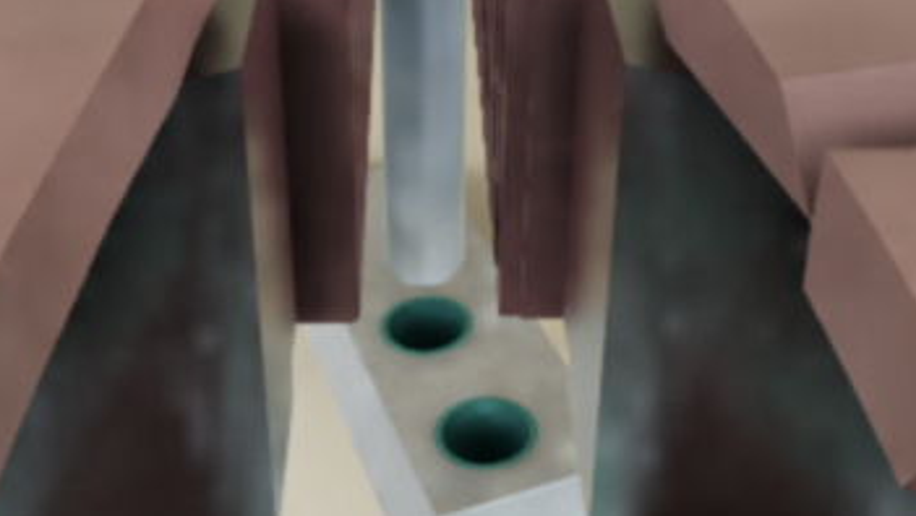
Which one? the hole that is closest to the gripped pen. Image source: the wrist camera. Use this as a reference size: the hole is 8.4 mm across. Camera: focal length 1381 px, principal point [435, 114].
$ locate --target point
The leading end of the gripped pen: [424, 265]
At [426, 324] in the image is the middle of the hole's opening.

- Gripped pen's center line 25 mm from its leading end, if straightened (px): [405, 44]
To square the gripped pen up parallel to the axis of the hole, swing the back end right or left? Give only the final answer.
Left
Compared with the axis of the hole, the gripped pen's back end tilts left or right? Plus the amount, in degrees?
Right, 3°
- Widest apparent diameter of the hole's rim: 80 px
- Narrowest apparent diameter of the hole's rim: 51 px
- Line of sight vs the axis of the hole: 51°
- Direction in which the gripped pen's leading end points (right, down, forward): [0.00, 0.82, 0.57]
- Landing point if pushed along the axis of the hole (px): [431, 343]
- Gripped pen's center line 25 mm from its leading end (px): [423, 55]
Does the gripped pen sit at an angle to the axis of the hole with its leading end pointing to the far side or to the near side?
Far side
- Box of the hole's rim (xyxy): [386, 299, 466, 351]
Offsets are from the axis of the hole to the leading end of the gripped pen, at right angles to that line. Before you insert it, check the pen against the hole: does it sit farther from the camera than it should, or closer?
Closer
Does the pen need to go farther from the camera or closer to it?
Farther from the camera, by 3.2 mm.
